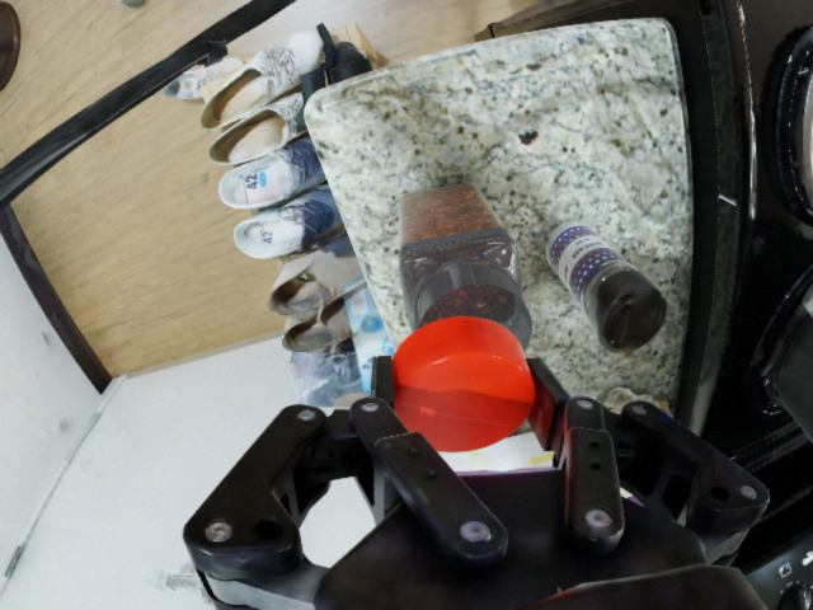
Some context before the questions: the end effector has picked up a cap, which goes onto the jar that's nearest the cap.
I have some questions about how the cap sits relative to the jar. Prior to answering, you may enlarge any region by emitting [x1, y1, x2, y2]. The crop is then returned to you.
[290, 170, 590, 470]
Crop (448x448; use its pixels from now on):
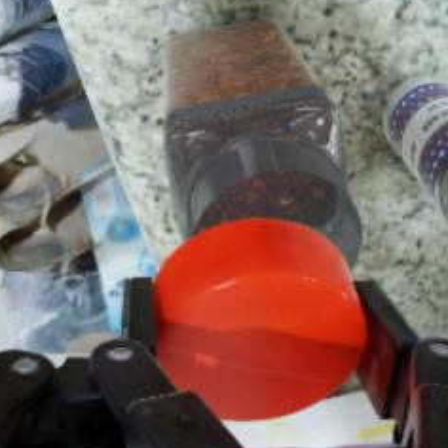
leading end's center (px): (250, 299)
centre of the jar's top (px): (277, 249)
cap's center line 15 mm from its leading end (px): (257, 339)
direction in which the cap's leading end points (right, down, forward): [-0.03, -0.56, 0.83]
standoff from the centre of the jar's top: 13.1 mm
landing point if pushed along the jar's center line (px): (245, 271)
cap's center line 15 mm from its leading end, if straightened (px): (257, 337)
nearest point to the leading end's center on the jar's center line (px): (285, 277)
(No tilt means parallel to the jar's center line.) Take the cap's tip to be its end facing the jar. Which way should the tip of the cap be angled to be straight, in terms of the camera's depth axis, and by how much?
Away from the camera, 4°
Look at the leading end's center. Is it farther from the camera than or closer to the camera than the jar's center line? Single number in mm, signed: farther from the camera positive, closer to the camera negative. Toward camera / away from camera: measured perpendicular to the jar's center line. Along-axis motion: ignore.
5.0
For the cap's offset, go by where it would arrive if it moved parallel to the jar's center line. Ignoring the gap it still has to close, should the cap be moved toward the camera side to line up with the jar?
Yes
